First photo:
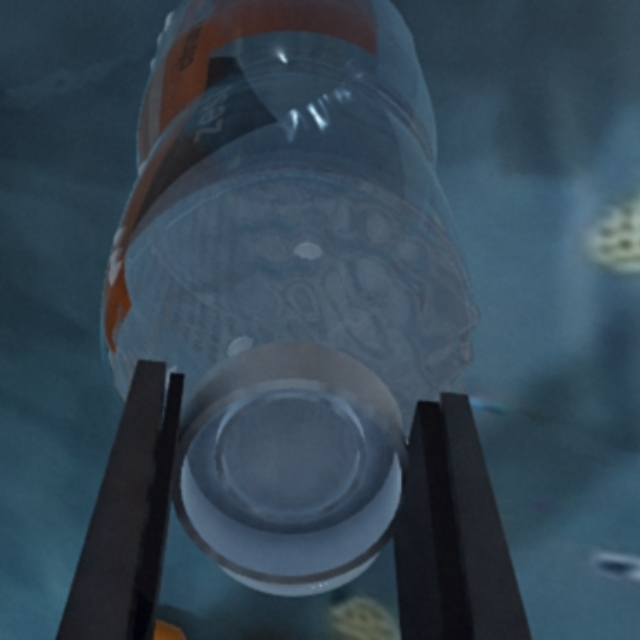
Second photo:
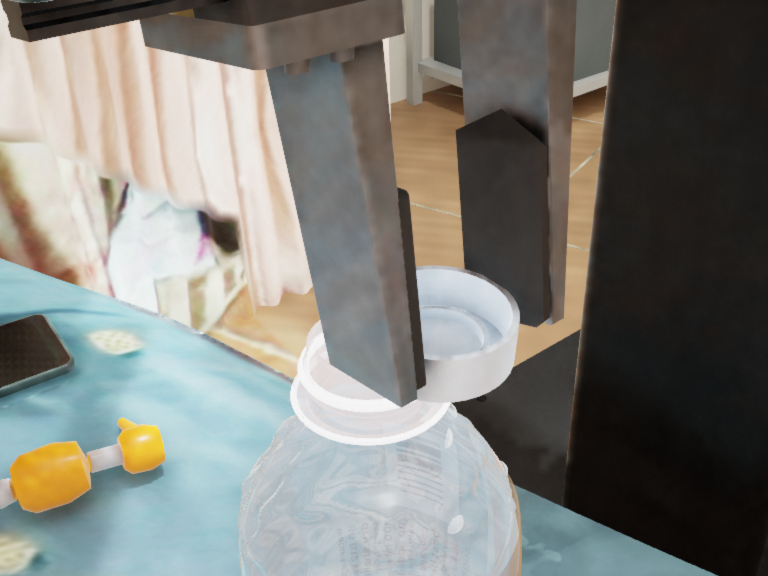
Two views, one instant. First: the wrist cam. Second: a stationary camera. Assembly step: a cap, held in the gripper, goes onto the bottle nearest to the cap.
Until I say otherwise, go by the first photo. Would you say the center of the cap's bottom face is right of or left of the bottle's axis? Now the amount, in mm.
left, 0.5 mm
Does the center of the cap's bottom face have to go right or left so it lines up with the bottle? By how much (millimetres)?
right, 0.5 mm
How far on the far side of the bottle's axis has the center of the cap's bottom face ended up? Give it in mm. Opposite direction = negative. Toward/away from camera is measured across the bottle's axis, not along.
-20.3
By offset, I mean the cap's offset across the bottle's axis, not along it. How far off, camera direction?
20.3 mm too close to the camera.
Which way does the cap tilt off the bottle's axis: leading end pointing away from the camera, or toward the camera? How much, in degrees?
away, 4 degrees
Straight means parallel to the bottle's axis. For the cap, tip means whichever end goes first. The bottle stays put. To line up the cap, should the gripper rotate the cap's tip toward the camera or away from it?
Rotate the tip 4° toward the camera.
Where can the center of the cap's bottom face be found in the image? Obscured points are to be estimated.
x=290, y=439
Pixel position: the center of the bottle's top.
x=294, y=524
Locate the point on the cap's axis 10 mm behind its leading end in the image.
x=291, y=477
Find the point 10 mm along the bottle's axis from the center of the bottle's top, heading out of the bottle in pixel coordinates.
x=295, y=566
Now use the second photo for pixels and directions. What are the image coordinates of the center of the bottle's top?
x=369, y=339
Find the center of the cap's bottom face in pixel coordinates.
x=436, y=353
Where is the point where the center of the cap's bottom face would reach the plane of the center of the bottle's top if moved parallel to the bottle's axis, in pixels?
x=436, y=372
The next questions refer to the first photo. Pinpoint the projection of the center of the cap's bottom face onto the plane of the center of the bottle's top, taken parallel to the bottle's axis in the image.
x=290, y=419
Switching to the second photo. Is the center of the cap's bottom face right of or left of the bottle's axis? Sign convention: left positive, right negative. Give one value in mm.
-15.3
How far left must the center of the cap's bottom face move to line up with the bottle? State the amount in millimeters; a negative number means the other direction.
15.3
